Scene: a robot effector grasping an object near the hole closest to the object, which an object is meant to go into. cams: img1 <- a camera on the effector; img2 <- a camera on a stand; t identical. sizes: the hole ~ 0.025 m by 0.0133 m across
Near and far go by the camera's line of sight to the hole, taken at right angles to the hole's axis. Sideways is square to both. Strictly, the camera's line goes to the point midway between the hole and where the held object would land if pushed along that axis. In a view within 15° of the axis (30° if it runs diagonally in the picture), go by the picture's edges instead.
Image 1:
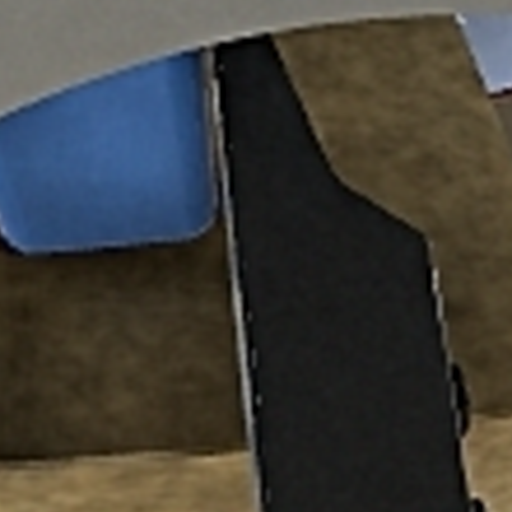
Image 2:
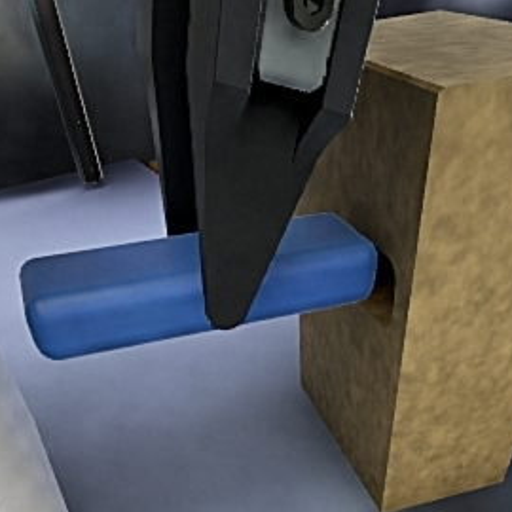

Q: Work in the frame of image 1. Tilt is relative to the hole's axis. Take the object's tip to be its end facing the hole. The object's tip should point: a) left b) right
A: a
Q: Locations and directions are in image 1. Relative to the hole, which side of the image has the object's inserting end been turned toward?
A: Right
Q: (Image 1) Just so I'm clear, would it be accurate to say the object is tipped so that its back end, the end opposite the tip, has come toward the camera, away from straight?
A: Yes
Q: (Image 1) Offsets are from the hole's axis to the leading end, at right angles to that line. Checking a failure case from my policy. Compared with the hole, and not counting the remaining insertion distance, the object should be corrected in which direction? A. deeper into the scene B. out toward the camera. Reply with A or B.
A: A
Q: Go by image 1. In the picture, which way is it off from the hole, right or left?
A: right
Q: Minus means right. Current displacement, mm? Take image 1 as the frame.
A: -3 mm
